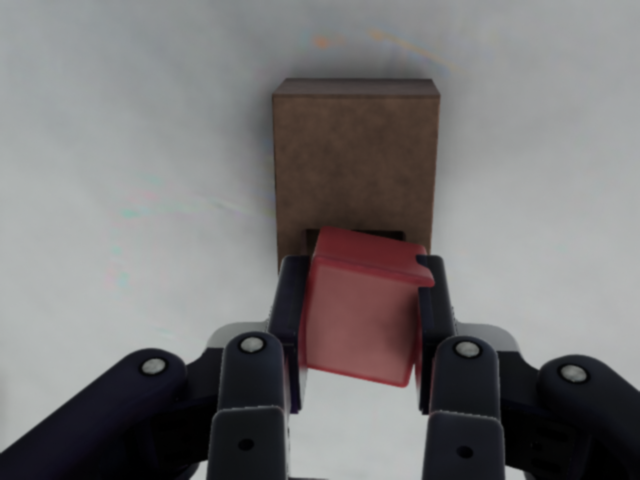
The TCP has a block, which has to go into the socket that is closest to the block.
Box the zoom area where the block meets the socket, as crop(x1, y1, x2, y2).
crop(250, 170, 460, 380)
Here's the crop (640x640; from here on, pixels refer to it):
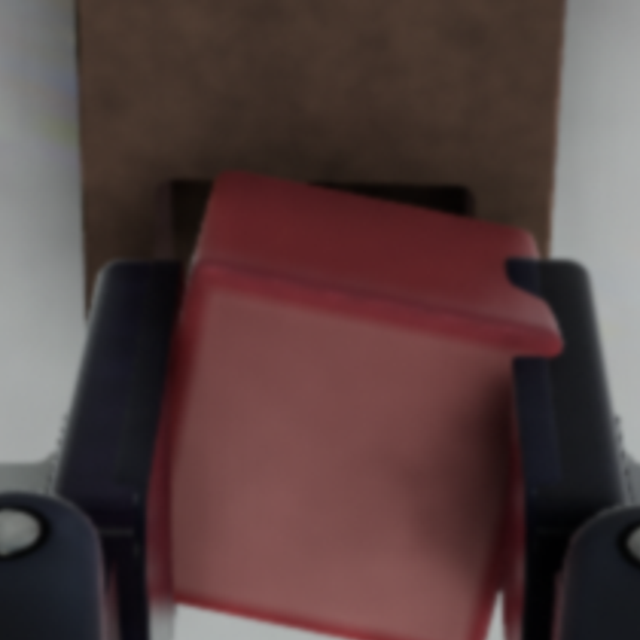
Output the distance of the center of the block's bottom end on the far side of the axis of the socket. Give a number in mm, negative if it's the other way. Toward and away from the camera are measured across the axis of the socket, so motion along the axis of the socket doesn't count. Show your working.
Leading end at (343, 343), socket at (311, 327)
Gap along the axis ≈ 6.9 mm
Pushed straight in, it lands at (345, 311)
Its miss has a component of 18.0 px towards the camera
Scale that way ≈ 9.47 px/mm
Offset = 18.0 / 9.47 = 1.9 mm
Final answer: -1.9
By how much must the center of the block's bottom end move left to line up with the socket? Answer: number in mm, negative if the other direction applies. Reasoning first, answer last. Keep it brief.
Leading end at (343, 343), socket at (311, 327)
Gap along the axis ≈ 6.9 mm
Pushed straight in, it lands at (345, 311)
Its miss has a component of 32.2 px right
Scale that way ≈ 10.48 px/mm
Offset = 32.2 / 10.48 = 3.1 mm
Final answer: 3.1
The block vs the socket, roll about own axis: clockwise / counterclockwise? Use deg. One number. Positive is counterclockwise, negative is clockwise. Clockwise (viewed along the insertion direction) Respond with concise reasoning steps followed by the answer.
Across its leading end, its midline runs from (188, 311) to (499, 375)
Matched to the socket, that would run from (186, 339) to (503, 347)
So it's rolled about 11° clockwise
Final answer: -11
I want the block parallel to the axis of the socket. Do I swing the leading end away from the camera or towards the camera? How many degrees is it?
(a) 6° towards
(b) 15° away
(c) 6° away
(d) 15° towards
a
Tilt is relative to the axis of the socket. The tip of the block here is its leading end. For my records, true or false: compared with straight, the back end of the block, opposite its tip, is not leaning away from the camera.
True
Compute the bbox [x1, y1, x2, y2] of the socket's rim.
[153, 178, 476, 470]
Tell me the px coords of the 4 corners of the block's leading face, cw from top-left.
(218, 161), (536, 227), (463, 517), (160, 453)
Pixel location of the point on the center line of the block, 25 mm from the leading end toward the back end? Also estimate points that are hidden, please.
(340, 451)
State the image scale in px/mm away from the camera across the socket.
9.4
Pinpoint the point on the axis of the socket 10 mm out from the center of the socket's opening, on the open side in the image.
(308, 374)
